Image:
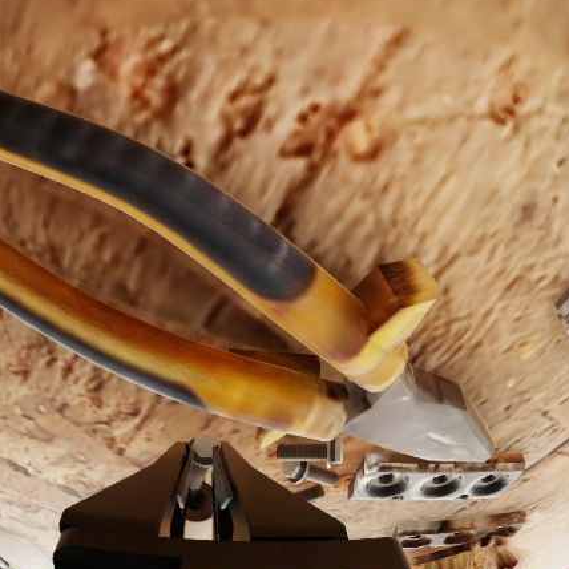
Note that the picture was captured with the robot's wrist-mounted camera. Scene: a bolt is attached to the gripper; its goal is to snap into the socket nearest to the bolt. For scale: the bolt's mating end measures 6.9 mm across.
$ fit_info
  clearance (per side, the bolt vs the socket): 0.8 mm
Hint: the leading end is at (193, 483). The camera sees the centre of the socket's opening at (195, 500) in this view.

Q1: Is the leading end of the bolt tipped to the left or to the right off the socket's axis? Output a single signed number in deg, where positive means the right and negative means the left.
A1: 0

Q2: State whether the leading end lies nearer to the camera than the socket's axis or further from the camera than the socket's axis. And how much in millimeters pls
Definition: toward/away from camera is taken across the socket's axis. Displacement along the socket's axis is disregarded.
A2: 5.2 mm further

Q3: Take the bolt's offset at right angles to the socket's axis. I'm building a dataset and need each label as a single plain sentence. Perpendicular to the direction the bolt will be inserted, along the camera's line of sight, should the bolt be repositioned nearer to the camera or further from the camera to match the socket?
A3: It should be repositioned nearer to the camera.

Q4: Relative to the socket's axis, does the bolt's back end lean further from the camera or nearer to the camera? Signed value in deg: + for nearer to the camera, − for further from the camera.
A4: -8

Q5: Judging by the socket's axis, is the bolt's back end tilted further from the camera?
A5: yes

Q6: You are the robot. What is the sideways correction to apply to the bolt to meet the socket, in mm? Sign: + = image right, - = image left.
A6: +3.2 mm

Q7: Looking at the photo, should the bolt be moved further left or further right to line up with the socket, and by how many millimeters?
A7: Further right, 3.2 mm
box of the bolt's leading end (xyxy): [184, 476, 201, 490]
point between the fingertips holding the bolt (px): (203, 460)
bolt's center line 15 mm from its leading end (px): (201, 461)
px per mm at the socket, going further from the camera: 2.2
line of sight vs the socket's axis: 25 degrees
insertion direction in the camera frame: [-0.14, 0.72, 0.68]
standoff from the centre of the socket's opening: 3.3 mm
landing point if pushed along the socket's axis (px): (192, 486)
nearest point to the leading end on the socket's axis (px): (196, 496)
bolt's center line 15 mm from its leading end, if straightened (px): (199, 465)
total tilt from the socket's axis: 8 degrees
